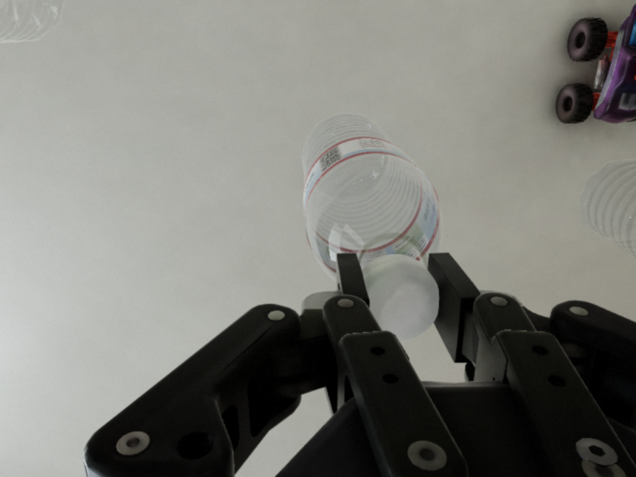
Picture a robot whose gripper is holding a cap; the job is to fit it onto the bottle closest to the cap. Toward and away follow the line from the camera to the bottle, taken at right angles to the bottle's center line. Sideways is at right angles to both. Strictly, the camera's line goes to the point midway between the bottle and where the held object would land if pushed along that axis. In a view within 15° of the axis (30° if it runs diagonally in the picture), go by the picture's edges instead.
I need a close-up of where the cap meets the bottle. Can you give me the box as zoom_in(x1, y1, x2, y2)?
zoom_in(350, 210, 480, 340)
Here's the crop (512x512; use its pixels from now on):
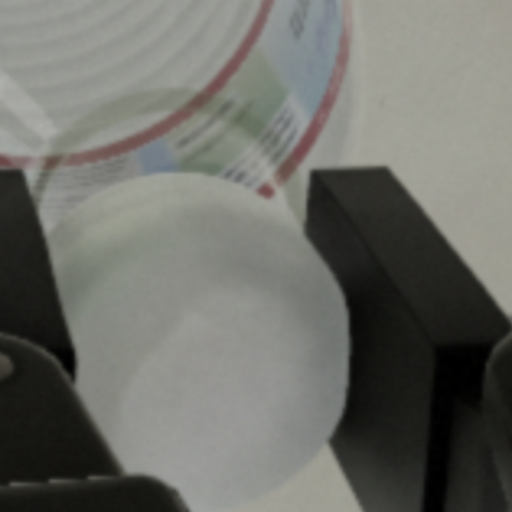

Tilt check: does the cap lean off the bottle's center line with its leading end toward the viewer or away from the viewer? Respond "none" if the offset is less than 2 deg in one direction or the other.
Away

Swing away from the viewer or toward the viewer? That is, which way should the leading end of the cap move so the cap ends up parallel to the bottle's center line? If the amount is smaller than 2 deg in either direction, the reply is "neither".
Toward

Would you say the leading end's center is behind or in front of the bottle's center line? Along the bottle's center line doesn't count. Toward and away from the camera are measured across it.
Behind

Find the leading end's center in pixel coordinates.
(170,324)

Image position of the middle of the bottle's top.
(184,273)

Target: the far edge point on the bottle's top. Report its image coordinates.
(225,371)

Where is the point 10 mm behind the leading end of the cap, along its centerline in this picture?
(192,364)

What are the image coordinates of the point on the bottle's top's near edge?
(141,171)

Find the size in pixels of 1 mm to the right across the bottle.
11.1

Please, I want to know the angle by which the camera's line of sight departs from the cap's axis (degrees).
21.9

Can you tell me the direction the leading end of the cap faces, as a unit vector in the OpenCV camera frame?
[-0.03, -0.22, 0.98]

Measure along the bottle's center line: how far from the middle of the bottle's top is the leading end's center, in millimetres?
4.5 mm

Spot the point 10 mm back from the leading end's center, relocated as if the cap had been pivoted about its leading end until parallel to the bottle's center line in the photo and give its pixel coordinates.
(193,383)

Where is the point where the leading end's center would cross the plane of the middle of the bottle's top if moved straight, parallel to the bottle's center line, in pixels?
(160,300)

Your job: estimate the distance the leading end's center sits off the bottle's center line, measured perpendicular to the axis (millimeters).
3.4
